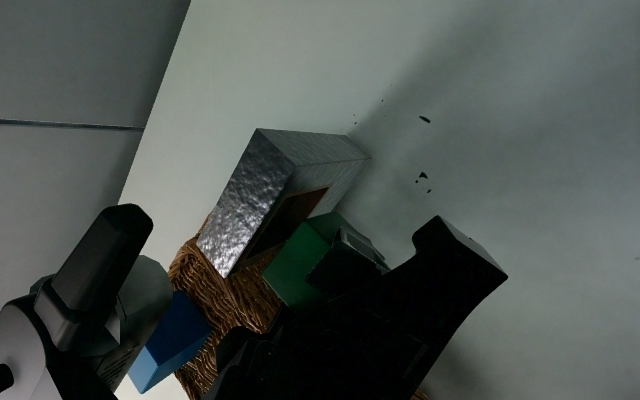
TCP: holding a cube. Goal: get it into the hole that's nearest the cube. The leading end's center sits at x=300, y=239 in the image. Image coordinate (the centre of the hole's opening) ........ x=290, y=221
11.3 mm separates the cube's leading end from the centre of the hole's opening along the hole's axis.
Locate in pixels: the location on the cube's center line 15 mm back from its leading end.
x=315, y=255
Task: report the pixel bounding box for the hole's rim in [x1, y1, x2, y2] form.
[244, 186, 330, 260]
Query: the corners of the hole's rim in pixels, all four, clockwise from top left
x=285, y=198, x=330, y=186, x=292, y=237, x=244, y=260
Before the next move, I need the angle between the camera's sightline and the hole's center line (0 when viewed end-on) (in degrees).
73°
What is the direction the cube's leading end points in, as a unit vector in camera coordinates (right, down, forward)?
[-0.69, -0.67, 0.26]
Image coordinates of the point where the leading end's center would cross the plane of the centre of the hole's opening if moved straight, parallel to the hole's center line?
x=288, y=228
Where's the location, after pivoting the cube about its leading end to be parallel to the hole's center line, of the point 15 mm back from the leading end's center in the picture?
x=315, y=255
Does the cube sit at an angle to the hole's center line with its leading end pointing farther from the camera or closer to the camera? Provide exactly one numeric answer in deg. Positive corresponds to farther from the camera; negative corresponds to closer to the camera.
0
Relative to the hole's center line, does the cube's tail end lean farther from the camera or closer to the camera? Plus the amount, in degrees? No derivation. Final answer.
0°
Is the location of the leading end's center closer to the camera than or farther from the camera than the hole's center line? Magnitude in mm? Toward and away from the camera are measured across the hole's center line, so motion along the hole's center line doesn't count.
Can't tell exactly from this view: probably between 7.0 mm farther and 17.0 mm farther. I'd look again from closer, or from another side.
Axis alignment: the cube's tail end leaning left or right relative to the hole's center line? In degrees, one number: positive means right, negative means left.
0
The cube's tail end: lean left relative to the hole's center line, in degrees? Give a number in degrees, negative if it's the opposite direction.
0
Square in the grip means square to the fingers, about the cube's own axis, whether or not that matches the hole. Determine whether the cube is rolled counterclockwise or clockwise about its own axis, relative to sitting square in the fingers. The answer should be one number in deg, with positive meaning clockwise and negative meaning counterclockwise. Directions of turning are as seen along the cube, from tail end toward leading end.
1
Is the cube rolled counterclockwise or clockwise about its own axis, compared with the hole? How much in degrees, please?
Clockwise, 7°
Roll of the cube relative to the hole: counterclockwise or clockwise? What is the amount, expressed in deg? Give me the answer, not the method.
Clockwise, 7°
